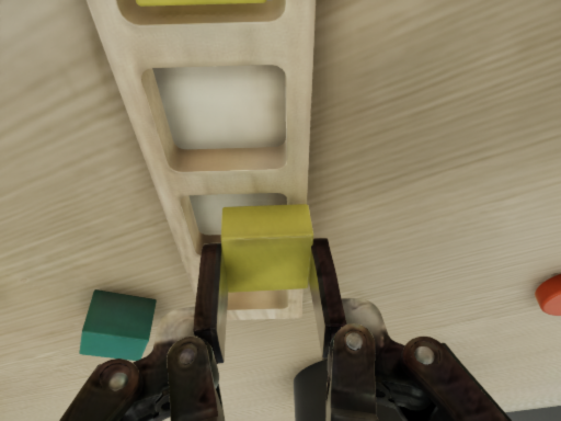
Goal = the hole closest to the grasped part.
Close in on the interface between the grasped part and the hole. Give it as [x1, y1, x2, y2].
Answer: [80, 20, 420, 360]
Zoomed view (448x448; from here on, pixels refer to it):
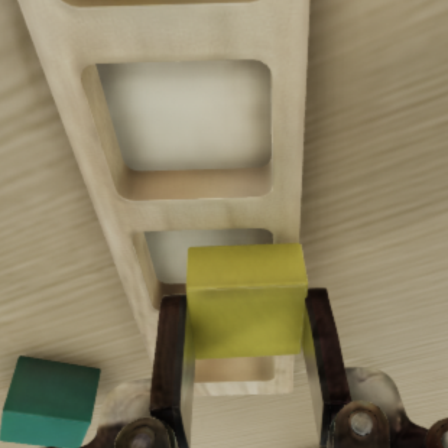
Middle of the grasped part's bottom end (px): x=244, y=281
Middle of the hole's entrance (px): x=208, y=274
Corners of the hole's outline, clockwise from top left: x=129, y=232, x=274, y=228, x=274, y=309, x=153, y=312
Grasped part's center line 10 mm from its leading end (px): x=246, y=306
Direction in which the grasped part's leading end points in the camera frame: [-0.08, -0.68, 0.73]
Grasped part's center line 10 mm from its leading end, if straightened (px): x=244, y=309
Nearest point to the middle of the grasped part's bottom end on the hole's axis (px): x=208, y=281
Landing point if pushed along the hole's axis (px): x=244, y=274

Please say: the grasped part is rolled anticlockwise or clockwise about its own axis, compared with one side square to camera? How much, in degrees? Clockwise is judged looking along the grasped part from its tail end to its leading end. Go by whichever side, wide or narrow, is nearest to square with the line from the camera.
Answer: 2 degrees clockwise

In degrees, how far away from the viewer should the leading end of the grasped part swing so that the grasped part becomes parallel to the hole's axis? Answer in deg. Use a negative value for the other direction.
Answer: -7

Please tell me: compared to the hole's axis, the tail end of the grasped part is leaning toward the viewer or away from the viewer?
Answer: Toward

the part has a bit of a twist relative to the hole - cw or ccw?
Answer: cw

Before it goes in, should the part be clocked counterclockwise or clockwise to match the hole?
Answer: counterclockwise
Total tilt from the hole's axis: 7 degrees
